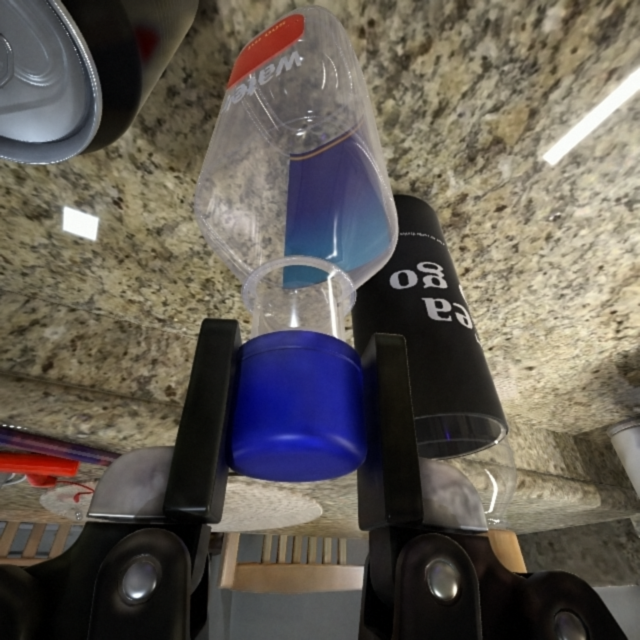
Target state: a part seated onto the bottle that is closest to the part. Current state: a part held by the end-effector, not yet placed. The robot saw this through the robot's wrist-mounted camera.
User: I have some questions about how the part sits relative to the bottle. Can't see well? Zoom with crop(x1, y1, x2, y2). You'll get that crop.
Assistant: crop(160, 260, 400, 500)
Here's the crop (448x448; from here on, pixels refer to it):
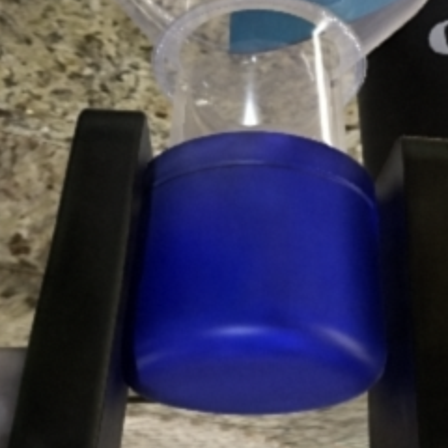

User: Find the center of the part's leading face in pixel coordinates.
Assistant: (256, 198)

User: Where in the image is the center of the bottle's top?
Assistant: (257, 177)

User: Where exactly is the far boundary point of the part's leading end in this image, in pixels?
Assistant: (255, 250)

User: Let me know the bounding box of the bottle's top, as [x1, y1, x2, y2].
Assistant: [165, 124, 348, 220]

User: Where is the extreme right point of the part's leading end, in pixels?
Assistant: (374, 200)

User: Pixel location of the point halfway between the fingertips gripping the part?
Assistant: (261, 157)

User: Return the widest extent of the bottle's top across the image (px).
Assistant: 183

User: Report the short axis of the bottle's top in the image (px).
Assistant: 97

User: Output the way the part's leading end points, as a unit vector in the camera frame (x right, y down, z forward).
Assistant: [-0.01, -0.80, 0.60]

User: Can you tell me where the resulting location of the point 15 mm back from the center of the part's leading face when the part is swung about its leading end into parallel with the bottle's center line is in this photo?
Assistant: (253, 311)

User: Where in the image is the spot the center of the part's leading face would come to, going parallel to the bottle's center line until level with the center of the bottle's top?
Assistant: (256, 159)

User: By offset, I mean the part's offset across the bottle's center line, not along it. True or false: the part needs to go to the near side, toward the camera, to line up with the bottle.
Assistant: False

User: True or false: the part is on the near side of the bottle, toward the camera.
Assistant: True

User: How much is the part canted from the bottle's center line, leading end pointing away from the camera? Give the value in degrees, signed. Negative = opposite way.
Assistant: 0
